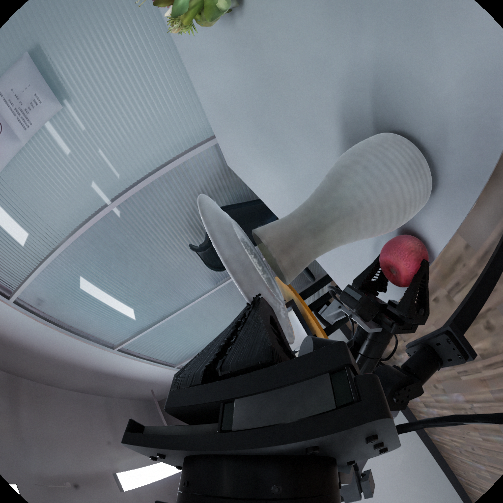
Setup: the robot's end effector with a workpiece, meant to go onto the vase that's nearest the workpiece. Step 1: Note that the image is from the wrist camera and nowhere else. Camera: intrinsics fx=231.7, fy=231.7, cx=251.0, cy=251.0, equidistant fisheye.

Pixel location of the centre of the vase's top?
(269, 258)

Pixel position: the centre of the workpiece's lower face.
(259, 261)

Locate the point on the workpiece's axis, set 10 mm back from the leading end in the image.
(249, 267)

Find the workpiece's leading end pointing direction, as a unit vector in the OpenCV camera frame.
[0.84, -0.53, -0.11]

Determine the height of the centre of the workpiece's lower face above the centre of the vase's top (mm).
9.1 mm

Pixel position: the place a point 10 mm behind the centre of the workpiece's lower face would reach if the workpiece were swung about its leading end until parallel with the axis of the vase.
(249, 267)

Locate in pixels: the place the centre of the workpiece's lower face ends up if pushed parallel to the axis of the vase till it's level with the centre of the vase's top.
(267, 255)

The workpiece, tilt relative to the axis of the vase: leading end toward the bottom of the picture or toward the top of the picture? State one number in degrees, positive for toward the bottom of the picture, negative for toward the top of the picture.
1

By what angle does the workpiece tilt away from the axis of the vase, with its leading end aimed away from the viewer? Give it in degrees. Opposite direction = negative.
-10

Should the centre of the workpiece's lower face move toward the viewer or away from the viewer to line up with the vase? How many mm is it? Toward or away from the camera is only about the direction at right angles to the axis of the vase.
Can't tell exactly from this view: probably between 27.0 mm toward and 2.0 mm away. I'd look again from closer, or from another side.
